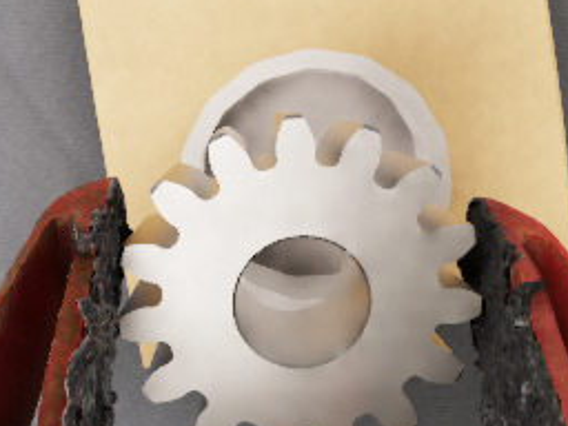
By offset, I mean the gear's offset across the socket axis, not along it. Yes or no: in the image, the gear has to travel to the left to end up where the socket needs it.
No
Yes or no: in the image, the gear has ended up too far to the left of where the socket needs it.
Yes
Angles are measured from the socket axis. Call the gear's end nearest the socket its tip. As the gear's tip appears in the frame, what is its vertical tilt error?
Tip tilted down
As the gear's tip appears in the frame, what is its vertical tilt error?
Tip tilted down
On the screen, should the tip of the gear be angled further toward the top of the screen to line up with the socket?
Yes
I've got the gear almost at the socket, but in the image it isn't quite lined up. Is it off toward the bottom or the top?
bottom
